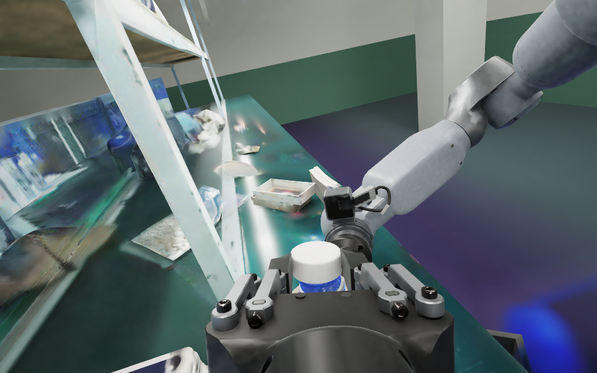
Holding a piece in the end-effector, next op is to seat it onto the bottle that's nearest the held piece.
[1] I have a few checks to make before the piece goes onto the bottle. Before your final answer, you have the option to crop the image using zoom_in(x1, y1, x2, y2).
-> zoom_in(270, 210, 370, 310)
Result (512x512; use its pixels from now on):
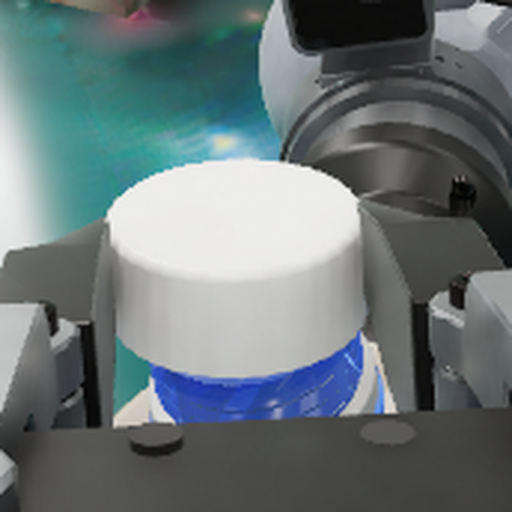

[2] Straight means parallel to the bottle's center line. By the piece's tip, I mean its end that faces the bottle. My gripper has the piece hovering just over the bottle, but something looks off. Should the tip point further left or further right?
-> Further right.

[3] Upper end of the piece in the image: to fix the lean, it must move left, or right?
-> left

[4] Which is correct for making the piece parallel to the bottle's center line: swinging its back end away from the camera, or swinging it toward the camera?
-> toward

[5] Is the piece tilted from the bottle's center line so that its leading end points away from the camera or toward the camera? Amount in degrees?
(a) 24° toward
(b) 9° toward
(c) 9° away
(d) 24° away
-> b

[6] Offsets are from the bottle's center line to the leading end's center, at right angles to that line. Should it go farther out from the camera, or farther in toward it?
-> Farther out from the camera, 6.0 mm.

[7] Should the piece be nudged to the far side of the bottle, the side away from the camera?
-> Yes
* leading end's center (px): (238, 308)
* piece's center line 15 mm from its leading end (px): (233, 212)
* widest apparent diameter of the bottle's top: 203 px
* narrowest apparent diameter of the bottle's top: 134 px
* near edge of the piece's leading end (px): (256, 378)
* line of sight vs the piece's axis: 60°
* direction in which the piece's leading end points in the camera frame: [0.07, 0.97, 0.24]
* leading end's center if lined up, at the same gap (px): (240, 280)
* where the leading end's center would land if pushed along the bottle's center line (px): (245, 341)
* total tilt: 12°
